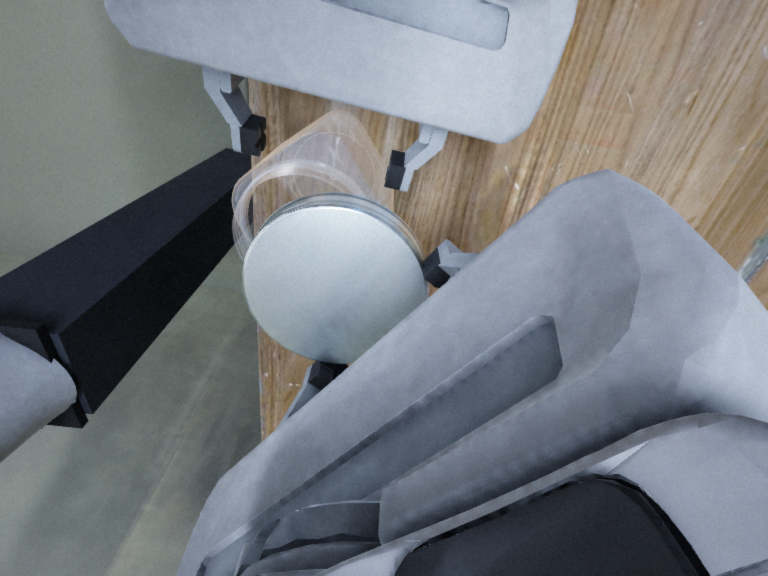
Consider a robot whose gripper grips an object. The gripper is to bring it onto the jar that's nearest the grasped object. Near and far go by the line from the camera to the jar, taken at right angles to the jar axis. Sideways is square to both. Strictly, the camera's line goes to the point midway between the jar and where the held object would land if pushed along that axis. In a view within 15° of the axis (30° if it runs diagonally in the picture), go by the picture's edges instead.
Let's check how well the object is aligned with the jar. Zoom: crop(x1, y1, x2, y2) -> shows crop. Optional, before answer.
crop(140, 10, 570, 440)
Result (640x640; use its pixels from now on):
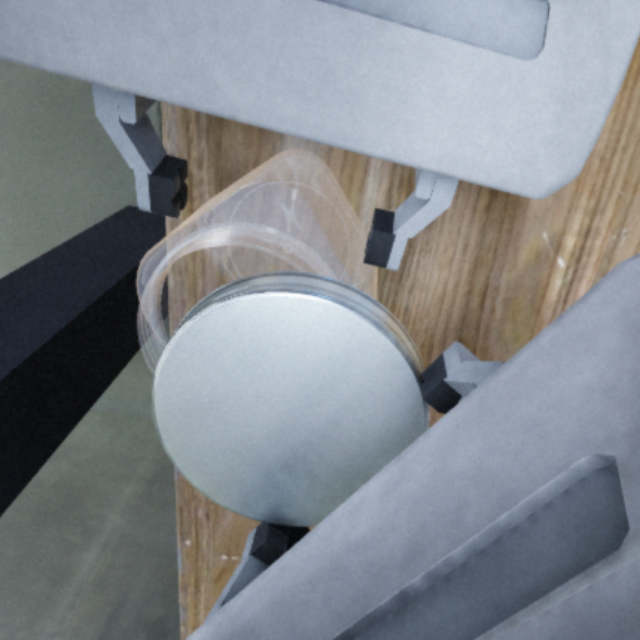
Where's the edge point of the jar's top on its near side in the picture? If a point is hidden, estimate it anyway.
[271, 249]
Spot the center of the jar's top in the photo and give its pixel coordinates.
[241, 345]
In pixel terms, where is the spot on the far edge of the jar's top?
[215, 424]
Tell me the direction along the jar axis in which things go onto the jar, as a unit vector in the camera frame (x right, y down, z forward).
[0.02, -0.54, 0.84]
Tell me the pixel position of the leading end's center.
[296, 399]
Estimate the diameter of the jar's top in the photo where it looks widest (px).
213
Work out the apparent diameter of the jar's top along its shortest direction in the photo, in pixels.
179
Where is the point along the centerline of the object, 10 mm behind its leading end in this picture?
[292, 416]
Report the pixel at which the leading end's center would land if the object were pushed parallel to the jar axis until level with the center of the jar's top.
[308, 352]
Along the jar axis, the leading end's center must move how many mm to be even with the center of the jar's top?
34.1 mm
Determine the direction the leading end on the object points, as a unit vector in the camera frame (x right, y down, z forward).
[0.02, -0.52, 0.85]
